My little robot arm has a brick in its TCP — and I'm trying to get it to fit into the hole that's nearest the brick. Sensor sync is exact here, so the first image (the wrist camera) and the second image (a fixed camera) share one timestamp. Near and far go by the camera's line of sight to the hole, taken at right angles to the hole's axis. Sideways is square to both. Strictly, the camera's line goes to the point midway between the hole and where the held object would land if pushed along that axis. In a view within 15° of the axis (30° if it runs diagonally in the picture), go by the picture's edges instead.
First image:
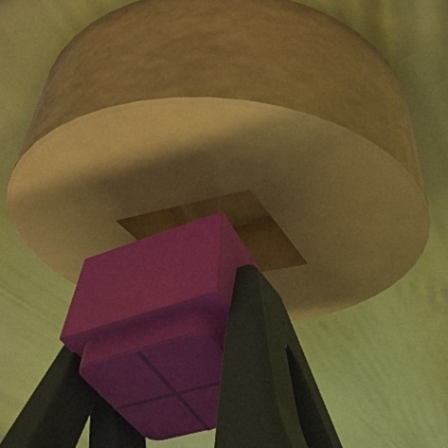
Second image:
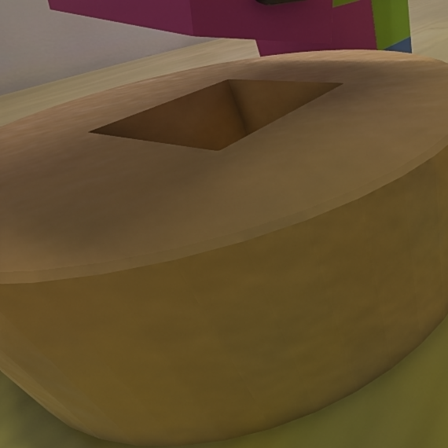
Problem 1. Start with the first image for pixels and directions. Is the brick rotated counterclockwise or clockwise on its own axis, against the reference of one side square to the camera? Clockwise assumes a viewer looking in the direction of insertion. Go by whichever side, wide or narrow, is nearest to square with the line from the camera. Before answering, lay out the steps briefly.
Across its leading end, its midline runs from (124, 306) to (257, 265)
Square to the camera, that would run from (113, 278) to (263, 294)
So it's rolled about 33° counterclockwise
Answer: counterclockwise
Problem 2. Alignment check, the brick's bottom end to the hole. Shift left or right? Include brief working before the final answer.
Leading end at (188, 286), hole at (215, 243)
Gap along the axis ≈ 12.3 mm
Pushed straight in, it lands at (194, 235)
Its miss has a component of 21.5 px left
Scale that way ≈ 4.44 px/mm
Offset = 21.5 / 4.44 = 4.8 mm
Answer: right
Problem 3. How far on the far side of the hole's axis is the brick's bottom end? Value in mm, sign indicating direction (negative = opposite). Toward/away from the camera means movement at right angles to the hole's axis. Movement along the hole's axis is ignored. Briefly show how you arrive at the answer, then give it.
The first image: leading end at (188, 286), hole at (215, 243)
The second image: leading end at (206, 28), hole at (224, 105)
Let g be the gap along the axis, d the offset away from the first image's camera, and s the offset to the right in the first image
s ≈ -4.8 mm
In the first image it looks 9.5 mm out along the axis: 0.87 g + 0.5 d + 0.01 s = 9.5
In the second image it looks 1.7 mm across the axis (right is positive): -0.99 d + 0.12 s = 1.7
Solving: g = 12.3 mm, d = -2.3 mm
Answer: -2.3
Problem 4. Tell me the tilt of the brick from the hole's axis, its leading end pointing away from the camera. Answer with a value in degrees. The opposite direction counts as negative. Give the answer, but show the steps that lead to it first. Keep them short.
If it were straight, the brick would be seen about 64° from end-on
It's seen about 49° from end-on
Its back end leans 64 - 49 = 15° closer to the camera, so its leading end points farther from the camera
Answer: 15
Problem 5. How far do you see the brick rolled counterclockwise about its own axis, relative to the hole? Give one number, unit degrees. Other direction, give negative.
0
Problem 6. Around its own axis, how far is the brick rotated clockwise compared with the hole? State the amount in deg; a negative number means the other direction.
0
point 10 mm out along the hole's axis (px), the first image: (211, 283)
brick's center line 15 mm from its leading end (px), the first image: (181, 348)
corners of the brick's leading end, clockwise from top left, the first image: (83, 259), (222, 211), (288, 312), (160, 347)
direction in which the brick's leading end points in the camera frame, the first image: [0.05, -0.57, 0.82]
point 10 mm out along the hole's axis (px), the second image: (203, 47)
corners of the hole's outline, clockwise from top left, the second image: (86, 132), (228, 79), (344, 83), (218, 151)
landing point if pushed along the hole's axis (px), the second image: (231, 97)
